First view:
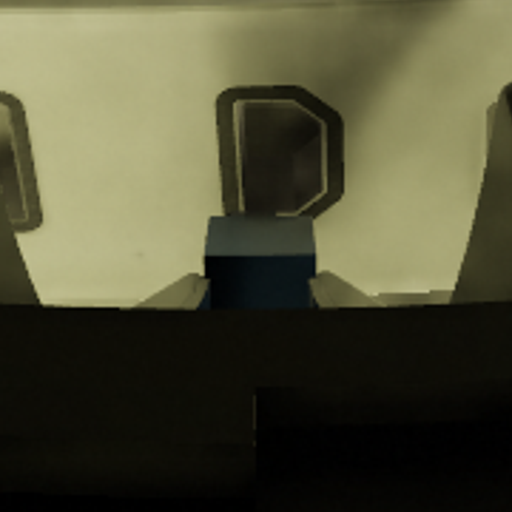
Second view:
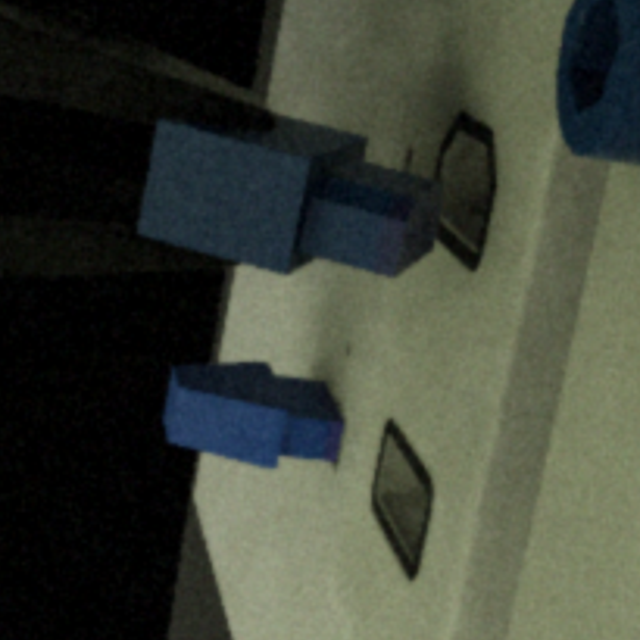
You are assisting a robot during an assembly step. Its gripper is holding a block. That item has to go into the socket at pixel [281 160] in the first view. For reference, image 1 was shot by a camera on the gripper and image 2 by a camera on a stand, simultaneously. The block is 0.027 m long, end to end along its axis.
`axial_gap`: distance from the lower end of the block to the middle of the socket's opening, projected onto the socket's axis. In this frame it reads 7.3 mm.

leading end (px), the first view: (261,272)
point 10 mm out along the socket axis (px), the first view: (281,214)
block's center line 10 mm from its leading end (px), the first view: (261,296)
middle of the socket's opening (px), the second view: (462,185)
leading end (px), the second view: (422,227)
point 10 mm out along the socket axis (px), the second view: (377,172)
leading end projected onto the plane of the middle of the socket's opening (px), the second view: (488,236)
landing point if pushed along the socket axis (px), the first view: (262,233)
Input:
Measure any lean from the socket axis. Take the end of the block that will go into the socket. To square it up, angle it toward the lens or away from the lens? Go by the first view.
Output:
Toward the lens
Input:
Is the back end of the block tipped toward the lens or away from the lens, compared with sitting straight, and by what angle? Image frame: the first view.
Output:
Toward the lens, 28°
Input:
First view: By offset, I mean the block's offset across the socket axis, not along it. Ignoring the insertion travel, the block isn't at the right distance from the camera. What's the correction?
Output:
Bring it closer to the camera.
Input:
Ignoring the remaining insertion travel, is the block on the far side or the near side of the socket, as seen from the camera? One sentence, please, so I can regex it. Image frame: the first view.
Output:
It is on the far side.
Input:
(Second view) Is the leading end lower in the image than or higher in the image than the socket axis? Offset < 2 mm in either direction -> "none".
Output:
lower
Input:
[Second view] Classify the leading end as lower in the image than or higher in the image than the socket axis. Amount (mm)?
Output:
lower, 5.1 mm
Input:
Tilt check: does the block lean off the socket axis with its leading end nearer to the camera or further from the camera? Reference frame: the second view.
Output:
nearer
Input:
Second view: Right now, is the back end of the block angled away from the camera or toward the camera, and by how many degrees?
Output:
Away from the camera, 27 degrees
